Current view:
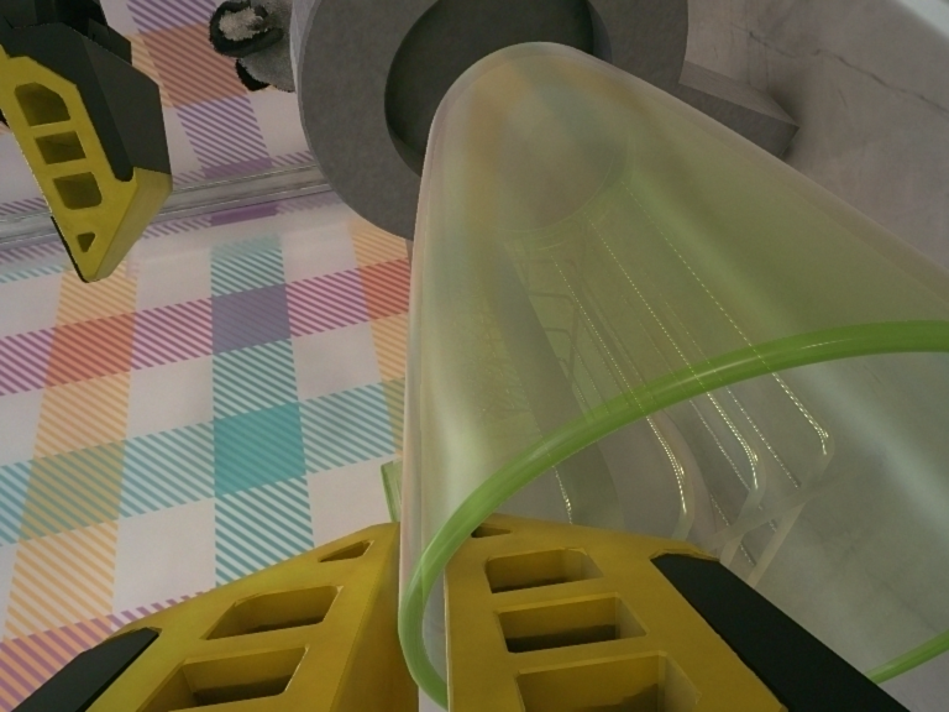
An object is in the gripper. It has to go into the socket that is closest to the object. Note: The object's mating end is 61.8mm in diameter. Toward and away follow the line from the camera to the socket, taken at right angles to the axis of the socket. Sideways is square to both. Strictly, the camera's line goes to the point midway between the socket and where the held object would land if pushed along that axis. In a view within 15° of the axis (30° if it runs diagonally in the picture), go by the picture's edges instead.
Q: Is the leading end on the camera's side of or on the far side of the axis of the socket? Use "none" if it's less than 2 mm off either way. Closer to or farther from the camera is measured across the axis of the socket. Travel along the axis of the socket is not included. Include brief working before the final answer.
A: Leading end at (528, 150), socket at (500, 99)
Gap along the axis ≈ 9.0 mm
Pushed straight in, it lands at (519, 132)
Its miss has a component of 38.6 px away from the camera
Scale that way ≈ 2.94 px/mm
Offset = 38.6 / 2.94 = 13.1 mm
=> far side
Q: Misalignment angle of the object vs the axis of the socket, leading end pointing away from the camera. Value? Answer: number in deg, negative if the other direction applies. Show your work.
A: If it were straight, the object would be seen about 39° from end-on
It's seen about 25° from end-on
Its tail end leans 39 - 25 = 14° towards the camera, so its leading end points away from the camera
=> 14
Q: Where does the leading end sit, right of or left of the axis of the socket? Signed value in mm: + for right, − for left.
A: 0.4
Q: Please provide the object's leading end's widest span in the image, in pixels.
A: 211 px
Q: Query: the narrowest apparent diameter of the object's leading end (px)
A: 189 px
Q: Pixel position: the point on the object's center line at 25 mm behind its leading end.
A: (547, 188)
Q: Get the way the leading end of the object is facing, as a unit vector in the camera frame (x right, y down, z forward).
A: [-0.13, -0.64, 0.76]
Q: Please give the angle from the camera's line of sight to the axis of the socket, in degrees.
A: 35°
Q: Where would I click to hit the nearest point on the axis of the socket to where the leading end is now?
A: (510, 117)
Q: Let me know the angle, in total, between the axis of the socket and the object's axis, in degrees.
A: 14°
